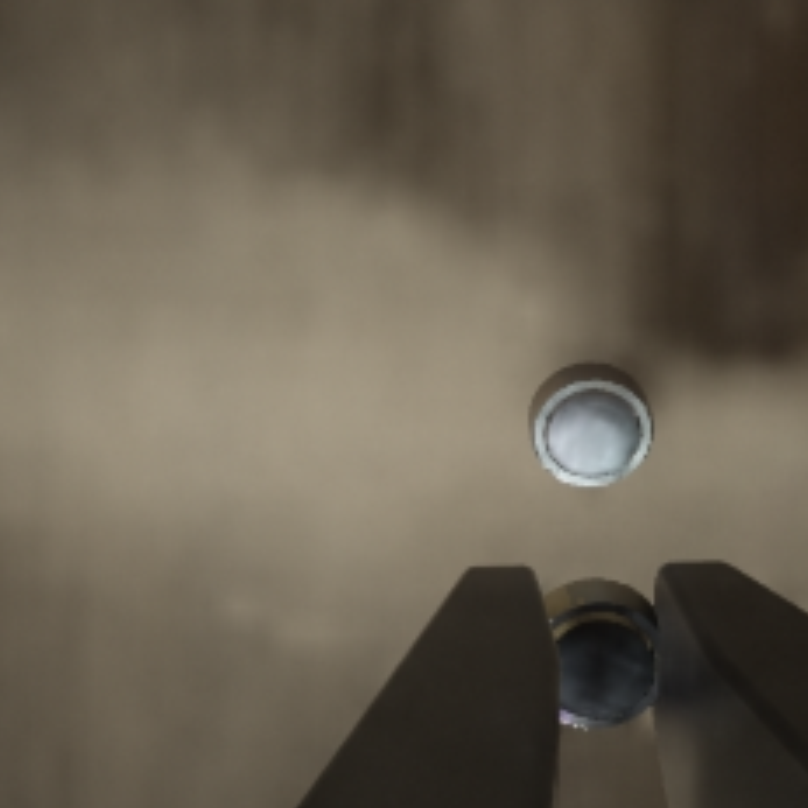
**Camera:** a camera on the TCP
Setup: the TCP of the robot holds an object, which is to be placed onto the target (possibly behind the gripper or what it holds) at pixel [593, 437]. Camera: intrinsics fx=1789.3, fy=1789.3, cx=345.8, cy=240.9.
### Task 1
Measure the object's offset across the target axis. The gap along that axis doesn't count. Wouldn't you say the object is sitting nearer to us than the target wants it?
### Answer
No

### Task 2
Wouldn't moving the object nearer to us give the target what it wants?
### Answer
Yes

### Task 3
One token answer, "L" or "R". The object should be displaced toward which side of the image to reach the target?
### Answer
R
